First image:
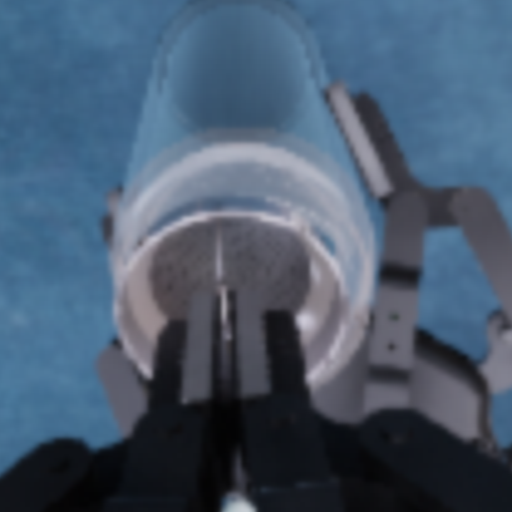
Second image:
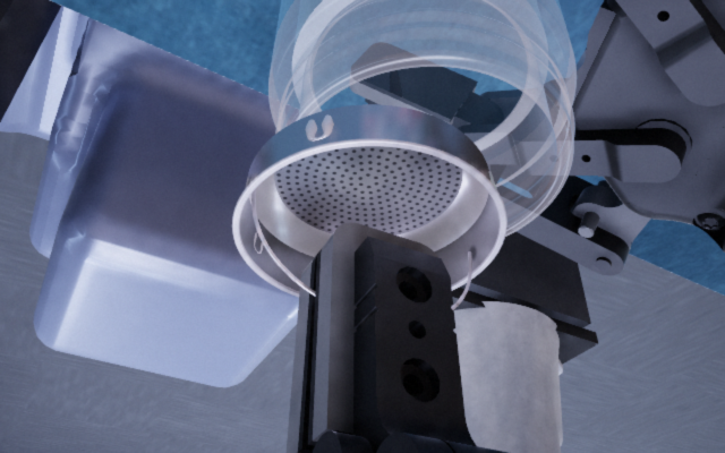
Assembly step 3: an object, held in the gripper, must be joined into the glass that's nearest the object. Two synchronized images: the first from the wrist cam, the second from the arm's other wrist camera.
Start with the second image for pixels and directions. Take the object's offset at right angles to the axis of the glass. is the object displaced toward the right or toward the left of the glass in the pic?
toward the left

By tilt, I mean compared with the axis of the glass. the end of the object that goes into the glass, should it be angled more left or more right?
right

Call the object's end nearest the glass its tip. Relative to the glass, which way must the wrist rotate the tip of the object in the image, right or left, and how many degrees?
Right, 2 degrees

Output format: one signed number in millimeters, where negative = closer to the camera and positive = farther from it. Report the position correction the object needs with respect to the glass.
5

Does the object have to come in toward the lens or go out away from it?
out
